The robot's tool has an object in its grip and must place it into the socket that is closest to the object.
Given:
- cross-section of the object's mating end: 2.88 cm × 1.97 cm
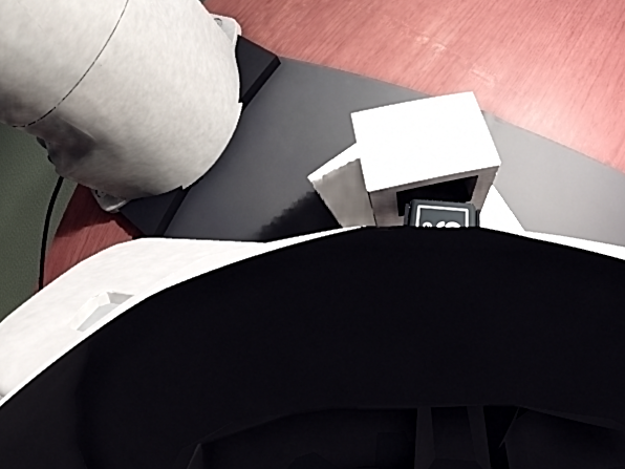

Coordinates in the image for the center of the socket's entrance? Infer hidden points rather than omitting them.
(436, 196)

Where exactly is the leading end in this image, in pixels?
(441, 213)

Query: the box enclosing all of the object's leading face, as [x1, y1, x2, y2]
[406, 196, 477, 229]

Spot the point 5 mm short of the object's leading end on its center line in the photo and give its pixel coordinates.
(441, 222)

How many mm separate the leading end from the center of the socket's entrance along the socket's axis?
7.7 mm

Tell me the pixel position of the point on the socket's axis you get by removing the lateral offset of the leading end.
(441, 213)

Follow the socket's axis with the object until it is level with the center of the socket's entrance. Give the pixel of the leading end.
(436, 196)

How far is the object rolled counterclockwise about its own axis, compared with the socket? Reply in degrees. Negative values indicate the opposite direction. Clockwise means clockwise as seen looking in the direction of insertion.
-2

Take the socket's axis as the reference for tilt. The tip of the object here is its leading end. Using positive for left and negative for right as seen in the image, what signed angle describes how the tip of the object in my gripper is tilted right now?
-15°

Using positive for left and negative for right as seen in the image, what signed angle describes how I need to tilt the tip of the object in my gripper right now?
15°

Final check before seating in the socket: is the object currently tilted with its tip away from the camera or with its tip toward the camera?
It is tilted with its tip 17° away from the camera.

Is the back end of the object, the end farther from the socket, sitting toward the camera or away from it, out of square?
Toward the camera
